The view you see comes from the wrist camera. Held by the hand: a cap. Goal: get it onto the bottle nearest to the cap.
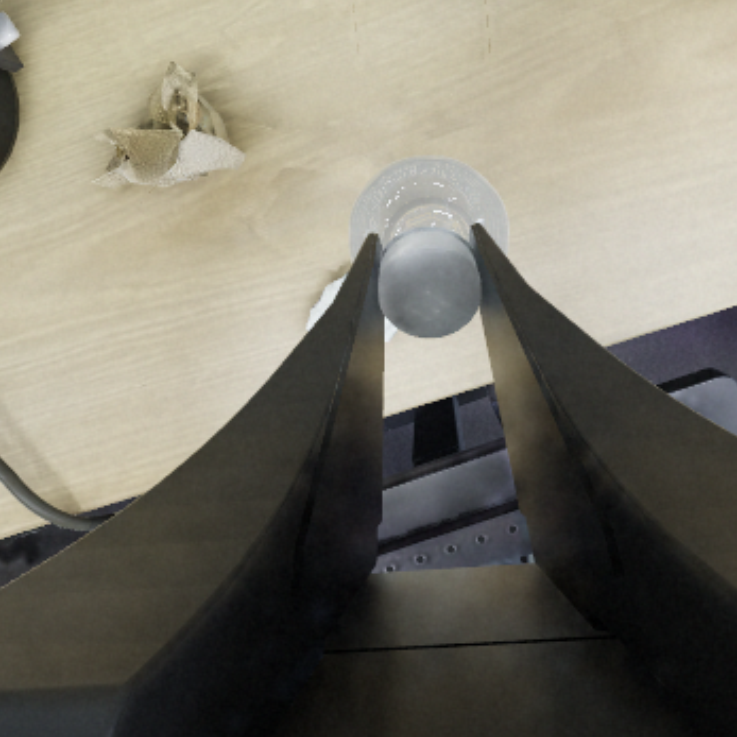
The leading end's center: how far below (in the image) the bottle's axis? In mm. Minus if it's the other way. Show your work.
Leading end at (428, 274), bottle at (431, 249)
Gap along the axis ≈ 8.9 mm
Pushed straight on, it lands at (427, 269)
Its miss has a component of 20.1 px toward the bottom of the picture
Scale that way ≈ 3.39 px/mm
Offset = 20.1 / 3.39 = 5.9 mm
Answer: 5.9
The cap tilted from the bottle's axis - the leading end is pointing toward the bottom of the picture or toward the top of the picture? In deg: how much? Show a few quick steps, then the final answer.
Leading end at (428, 274)
10 mm back along its center line: (429, 291)
If it were straight, that would be at (429, 280)
The difference has a component of 10.6 px toward the bottom of the picture
At about 3.89 px/mm, that's 10.6 / 3.89 = 2.7 mm
Its tail end leans asin(2.7 / 10) = 16° that way, so its leading end points toward the top of the picture
Answer: Up, 16°
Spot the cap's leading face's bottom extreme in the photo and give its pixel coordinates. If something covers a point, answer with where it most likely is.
(427, 320)
